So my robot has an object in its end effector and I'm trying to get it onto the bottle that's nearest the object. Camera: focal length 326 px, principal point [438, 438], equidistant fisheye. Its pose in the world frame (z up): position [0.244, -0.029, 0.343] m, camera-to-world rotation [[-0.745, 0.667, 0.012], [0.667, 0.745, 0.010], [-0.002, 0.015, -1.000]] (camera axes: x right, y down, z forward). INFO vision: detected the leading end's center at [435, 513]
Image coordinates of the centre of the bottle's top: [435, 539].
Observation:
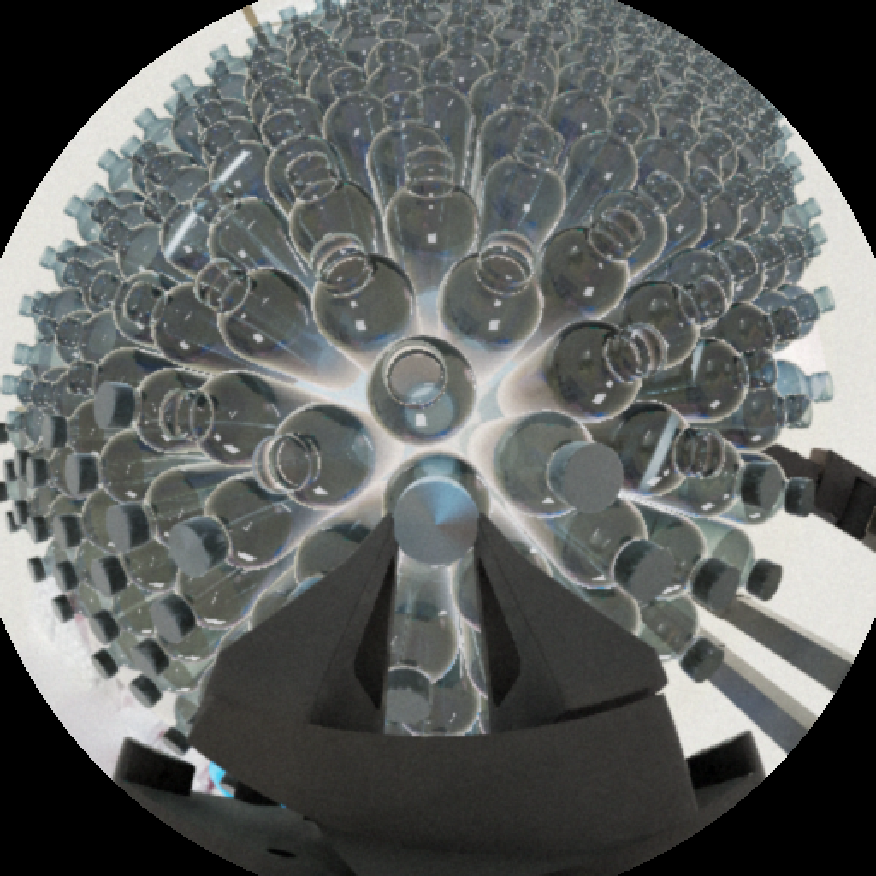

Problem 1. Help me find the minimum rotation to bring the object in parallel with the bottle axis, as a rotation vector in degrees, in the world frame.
[-1, 2, 0]
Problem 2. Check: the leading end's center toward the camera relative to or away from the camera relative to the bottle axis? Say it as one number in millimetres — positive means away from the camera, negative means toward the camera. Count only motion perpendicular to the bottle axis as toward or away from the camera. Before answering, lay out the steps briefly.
Leading end at [435, 513], bottle at [435, 539]
Gap along the axis ≈ 4.6 mm
Pushed straight on, it lands at [435, 510]
Its miss has a component of 29.1 px toward the camera
Scale that way ≈ 2.49 px/mm
Offset = 29.1 / 2.49 = 11.7 mm
Final answer: -11.7
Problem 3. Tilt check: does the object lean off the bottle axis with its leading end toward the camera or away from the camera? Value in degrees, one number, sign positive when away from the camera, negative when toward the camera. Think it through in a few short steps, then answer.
If it were straight, the object would be seen about 14° from end-on
It's seen about 13° from end-on
Its tail end leans 14 - 13 = 1° toward the camera, so its leading end points away from the camera
Final answer: 1
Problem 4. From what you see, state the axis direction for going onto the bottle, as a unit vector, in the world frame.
[0.00, 0.00, -1.00]
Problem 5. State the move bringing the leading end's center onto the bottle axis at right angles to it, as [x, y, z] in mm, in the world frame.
[7.7, 8.8, 0.0]
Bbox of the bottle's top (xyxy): [404, 509, 467, 567]
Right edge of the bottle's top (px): [467, 540]
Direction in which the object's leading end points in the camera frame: [-0.01, 0.01, 1.00]
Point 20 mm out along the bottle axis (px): [435, 559]
